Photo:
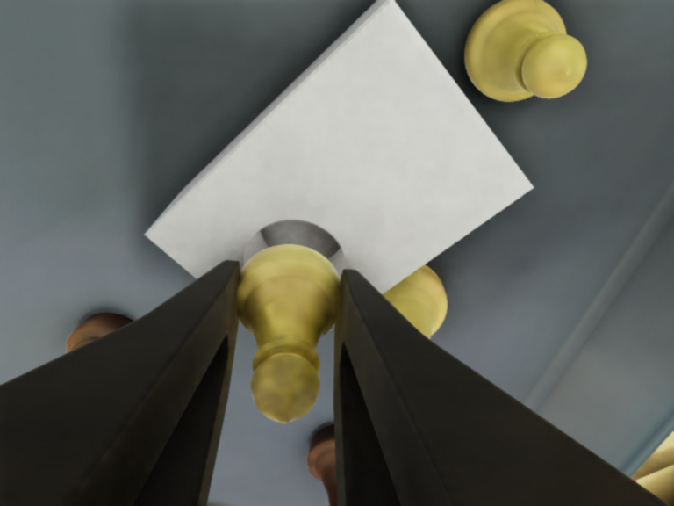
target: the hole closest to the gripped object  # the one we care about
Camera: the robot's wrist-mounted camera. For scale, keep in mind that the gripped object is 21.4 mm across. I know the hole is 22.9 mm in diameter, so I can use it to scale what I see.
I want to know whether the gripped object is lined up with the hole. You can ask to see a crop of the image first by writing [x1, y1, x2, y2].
[200, 150, 490, 440]
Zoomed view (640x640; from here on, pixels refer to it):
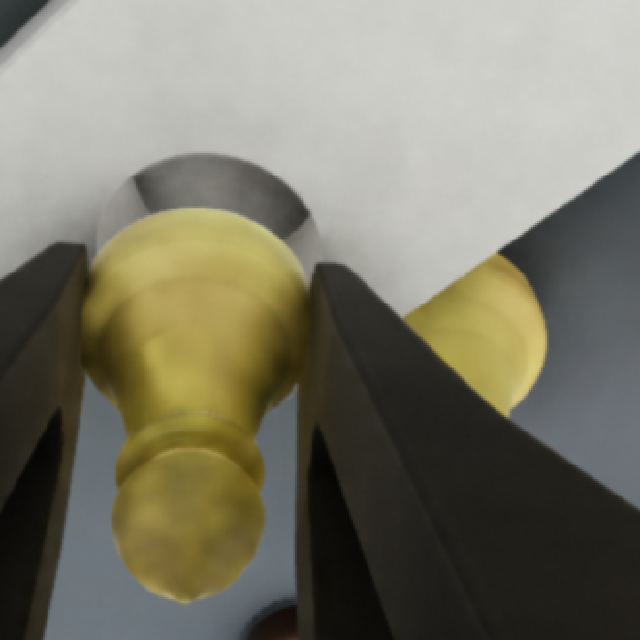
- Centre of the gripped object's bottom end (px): x=196, y=306
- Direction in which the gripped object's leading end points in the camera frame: [-0.06, -0.49, 0.87]
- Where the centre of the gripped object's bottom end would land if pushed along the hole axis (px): x=208, y=252
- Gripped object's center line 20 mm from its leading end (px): x=191, y=450
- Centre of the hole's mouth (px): x=209, y=256
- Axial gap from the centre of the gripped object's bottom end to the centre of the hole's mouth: 10.0 mm

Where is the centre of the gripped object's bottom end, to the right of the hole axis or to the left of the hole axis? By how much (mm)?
0.1 mm left

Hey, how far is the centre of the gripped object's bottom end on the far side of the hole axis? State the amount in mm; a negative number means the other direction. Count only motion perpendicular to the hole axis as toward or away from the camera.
-0.4

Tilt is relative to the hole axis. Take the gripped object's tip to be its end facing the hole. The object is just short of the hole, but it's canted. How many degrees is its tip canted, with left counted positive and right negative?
+6°

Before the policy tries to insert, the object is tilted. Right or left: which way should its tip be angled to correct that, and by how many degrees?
Right, 6 degrees
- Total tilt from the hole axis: 6°
